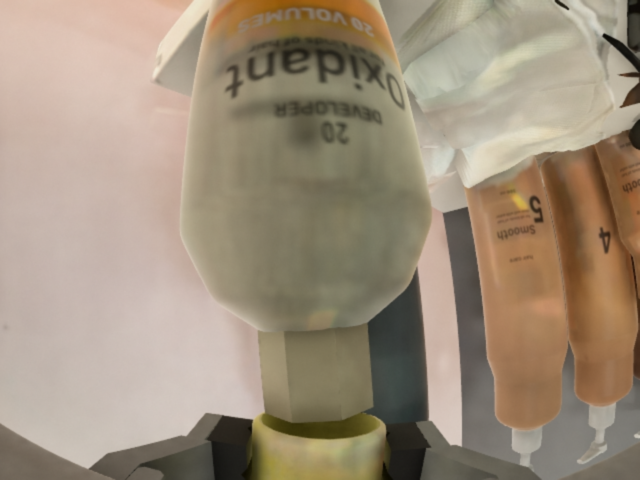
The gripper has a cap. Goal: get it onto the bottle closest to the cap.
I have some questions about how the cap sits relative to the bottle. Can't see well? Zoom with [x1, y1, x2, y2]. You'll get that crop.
[210, 260, 430, 480]
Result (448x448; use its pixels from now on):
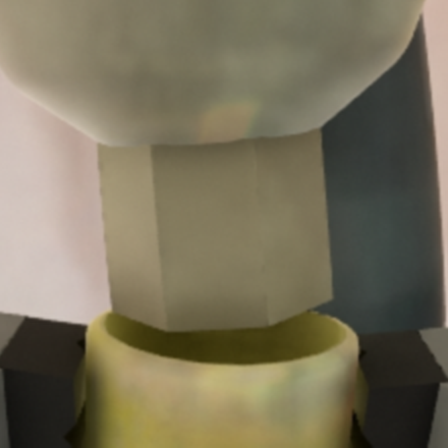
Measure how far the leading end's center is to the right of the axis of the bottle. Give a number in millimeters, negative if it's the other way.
-0.4
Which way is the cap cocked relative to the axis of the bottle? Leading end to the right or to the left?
right
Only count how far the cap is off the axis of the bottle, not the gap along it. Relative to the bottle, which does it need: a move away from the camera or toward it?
away
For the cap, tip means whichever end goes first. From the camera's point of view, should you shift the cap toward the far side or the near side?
The far side
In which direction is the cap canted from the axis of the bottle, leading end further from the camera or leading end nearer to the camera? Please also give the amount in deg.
4 degrees further
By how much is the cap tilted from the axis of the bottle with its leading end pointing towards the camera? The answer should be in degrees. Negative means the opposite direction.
-4
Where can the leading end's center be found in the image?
x=223, y=326
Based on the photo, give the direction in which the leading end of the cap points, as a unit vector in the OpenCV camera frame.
[0.05, -0.96, 0.28]
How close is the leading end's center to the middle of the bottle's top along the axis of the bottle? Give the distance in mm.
3.8 mm
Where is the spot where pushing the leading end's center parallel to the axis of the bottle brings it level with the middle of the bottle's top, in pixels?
x=220, y=299
